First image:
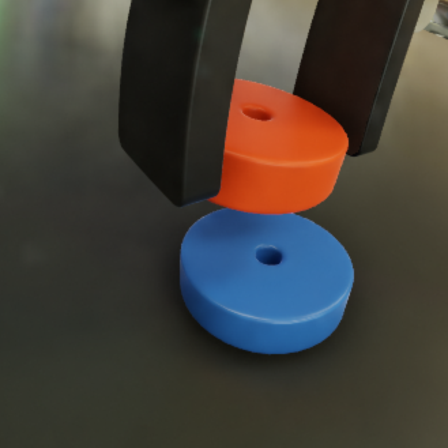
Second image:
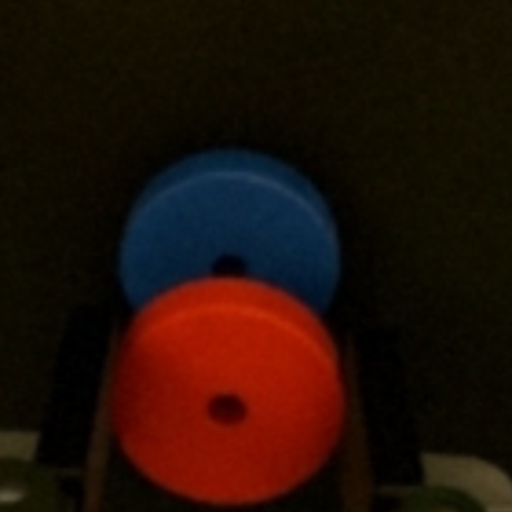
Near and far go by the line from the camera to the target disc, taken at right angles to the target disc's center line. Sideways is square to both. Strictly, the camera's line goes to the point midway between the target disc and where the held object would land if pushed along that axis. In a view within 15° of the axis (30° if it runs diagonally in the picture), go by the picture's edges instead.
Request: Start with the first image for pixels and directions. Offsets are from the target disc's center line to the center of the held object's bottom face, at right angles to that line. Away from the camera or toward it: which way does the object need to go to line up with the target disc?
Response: toward
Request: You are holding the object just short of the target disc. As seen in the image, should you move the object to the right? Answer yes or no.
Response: Yes
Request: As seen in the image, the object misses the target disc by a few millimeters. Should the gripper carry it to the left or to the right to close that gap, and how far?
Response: To the right, 8 mm
